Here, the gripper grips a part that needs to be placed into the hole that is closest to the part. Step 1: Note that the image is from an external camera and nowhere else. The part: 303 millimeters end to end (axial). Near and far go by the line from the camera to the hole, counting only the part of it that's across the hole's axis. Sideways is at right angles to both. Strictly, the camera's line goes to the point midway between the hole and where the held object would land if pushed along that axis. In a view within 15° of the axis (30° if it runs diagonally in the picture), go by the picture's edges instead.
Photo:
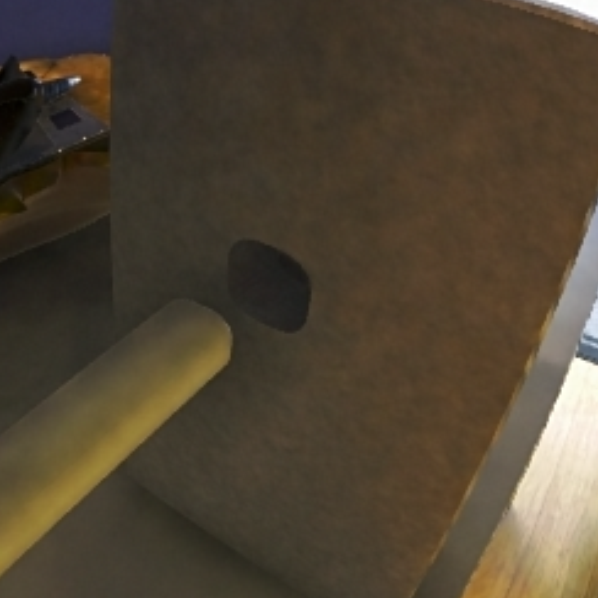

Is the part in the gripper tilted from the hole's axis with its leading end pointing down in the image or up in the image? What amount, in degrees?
5° up

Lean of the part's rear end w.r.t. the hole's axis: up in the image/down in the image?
down

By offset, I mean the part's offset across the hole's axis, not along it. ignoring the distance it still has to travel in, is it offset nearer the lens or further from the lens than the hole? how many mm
further from the lens, 9 mm

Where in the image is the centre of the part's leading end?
(204,328)

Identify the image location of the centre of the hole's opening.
(266,286)

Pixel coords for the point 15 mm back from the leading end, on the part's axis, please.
(130,390)

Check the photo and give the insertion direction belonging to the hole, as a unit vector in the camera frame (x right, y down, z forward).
[0.54, -0.43, 0.73]

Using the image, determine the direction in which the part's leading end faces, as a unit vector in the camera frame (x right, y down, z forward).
[0.50, -0.50, 0.71]

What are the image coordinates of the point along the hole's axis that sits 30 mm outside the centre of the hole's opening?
(97,402)

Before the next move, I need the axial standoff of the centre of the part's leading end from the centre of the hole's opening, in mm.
6

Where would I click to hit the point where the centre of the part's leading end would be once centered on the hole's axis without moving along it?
(239,305)

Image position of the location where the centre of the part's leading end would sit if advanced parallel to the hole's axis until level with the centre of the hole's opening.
(231,309)

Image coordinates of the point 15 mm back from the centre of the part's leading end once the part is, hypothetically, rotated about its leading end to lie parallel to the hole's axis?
(125,382)

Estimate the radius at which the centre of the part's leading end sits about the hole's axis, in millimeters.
9
